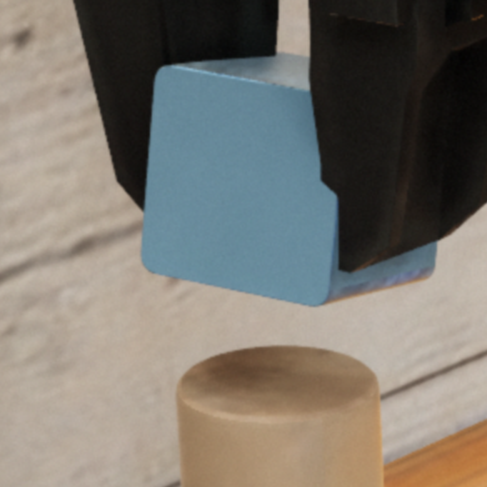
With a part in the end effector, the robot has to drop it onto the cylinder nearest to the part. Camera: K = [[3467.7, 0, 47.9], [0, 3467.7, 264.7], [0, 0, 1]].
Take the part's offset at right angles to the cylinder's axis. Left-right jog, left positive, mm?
2 mm

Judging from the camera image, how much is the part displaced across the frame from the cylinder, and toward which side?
2 mm toward the right

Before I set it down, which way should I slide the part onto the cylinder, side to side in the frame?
Left

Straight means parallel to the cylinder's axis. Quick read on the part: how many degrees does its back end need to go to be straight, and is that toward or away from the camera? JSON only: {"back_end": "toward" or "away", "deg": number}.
{"back_end": "toward", "deg": 9}

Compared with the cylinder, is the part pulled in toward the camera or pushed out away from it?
Pulled in

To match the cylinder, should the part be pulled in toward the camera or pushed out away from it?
Pushed out

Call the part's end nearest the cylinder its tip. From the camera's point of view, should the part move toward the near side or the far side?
Toward the far side.

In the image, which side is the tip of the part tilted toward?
Left

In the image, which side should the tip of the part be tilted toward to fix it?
Right

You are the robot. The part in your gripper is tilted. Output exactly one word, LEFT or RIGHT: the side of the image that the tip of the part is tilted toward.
LEFT
